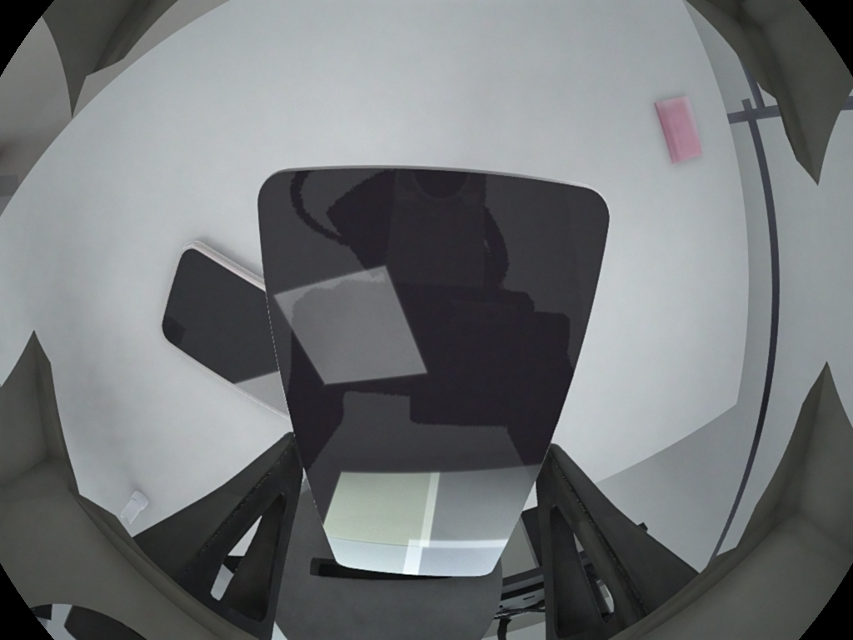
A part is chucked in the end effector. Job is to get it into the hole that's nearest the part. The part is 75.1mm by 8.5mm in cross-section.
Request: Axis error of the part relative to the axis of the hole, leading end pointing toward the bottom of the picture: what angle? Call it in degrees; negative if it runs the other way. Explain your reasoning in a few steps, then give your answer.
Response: Leading end at (414, 567)
50 mm back along its center line: (416, 519)
If it were straight, that would be at (415, 546)
The difference has a component of 28.4 px toward the top of the picture
At about 2.45 px/mm, that's 28.4 / 2.45 = 11.6 mm
Its back end leans asin(11.6 / 50) = 13° that way, so its leading end points toward the bottom of the picture
Answer: +13
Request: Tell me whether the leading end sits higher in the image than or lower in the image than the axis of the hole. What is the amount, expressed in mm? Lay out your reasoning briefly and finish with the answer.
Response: Leading end at (414, 567), hole at (379, 570)
Gap along the axis ≈ 20.5 mm
Pushed straight in, it lands at (413, 572)
Its miss has a component of 0.7 px toward the bottom of the picture
Scale that way ≈ 1.67 px/mm
Offset = 0.7 / 1.67 = 0.4 mm
Answer: 0.4 mm lower
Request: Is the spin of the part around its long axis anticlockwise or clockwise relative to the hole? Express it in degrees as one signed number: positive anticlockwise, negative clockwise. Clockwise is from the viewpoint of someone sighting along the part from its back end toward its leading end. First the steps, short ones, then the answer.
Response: Across its leading end, its midline runs from (344, 559) to (484, 568)
Matched to the hole, that would run from (343, 565) to (483, 562)
So it's rolled about 6° clockwise
Answer: -6
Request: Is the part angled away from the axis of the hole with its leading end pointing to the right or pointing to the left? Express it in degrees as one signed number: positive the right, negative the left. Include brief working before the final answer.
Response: Leading end at (414, 567)
50 mm back along its center line: (416, 519)
If it were straight, that would be at (415, 546)
The difference has a component of 0.7 px to the right
At about 2.71 px/mm, that's 0.7 / 2.71 = 0.3 mm
Its back end leans asin(0.3 / 50) = 0° that way
Answer: 0
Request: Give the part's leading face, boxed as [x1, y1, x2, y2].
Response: [343, 552, 484, 576]
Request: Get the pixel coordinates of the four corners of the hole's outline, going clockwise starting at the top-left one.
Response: (310, 557), (450, 559), (451, 578), (309, 575)
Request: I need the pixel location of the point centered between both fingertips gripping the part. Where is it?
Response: (420, 455)
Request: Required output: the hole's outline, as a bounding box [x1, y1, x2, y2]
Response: [309, 557, 451, 578]
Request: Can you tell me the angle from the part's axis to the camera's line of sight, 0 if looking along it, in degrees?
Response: 23
